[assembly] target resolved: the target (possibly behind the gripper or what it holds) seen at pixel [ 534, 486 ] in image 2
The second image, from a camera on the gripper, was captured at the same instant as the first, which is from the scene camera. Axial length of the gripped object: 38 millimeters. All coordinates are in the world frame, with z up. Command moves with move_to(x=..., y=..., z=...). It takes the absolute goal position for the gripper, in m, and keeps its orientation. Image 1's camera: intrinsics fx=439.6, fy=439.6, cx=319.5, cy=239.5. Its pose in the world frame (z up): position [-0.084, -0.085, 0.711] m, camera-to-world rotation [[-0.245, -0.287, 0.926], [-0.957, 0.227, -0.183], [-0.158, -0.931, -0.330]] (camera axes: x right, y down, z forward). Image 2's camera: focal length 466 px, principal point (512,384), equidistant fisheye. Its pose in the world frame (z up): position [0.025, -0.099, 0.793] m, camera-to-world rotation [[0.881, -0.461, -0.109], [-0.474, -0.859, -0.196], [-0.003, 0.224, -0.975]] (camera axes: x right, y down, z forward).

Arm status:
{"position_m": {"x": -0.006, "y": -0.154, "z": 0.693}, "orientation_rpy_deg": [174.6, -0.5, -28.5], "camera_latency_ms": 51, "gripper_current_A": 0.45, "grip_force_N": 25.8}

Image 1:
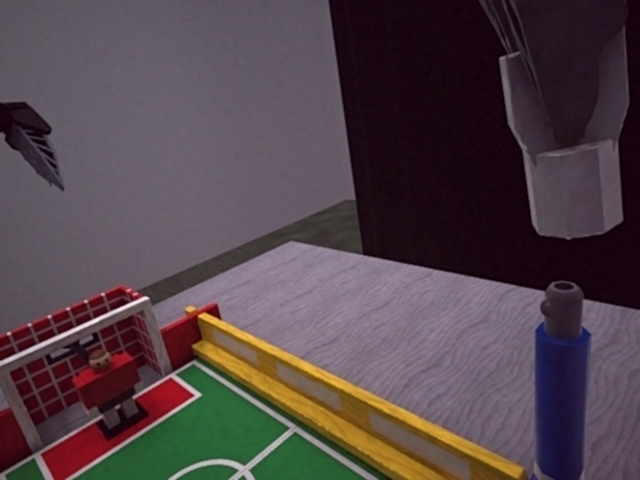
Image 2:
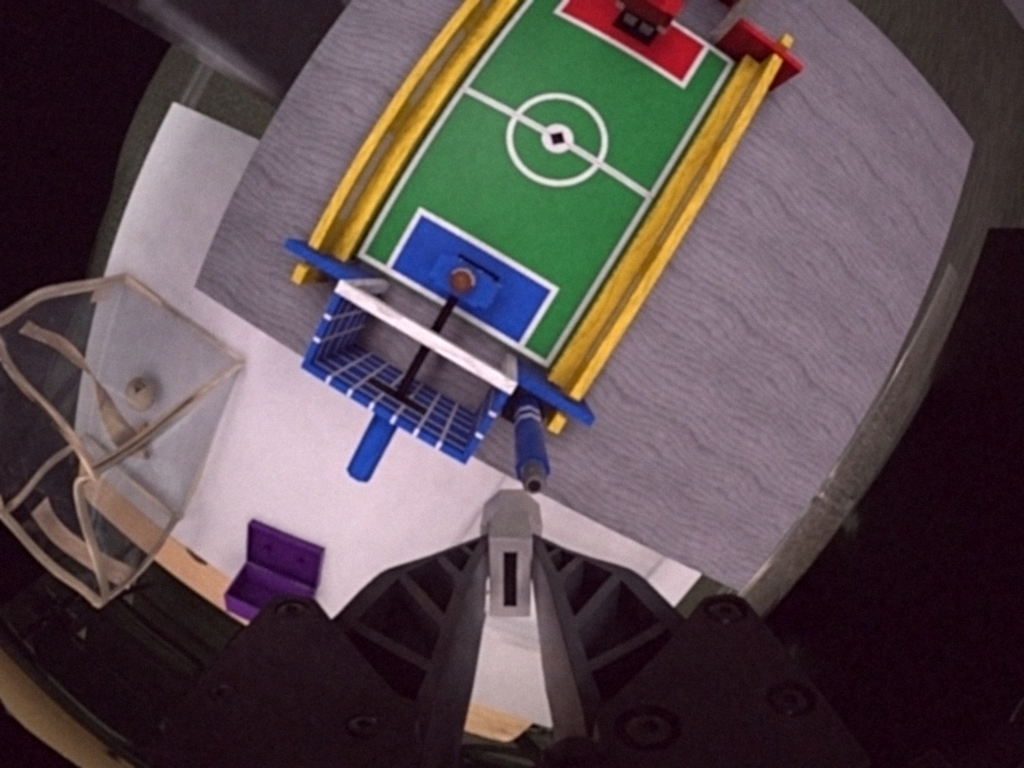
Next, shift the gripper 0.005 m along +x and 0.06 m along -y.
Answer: move_to(x=-0.001, y=-0.214, z=0.693)
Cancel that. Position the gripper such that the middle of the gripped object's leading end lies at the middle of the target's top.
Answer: move_to(x=0.000, y=-0.157, z=0.674)
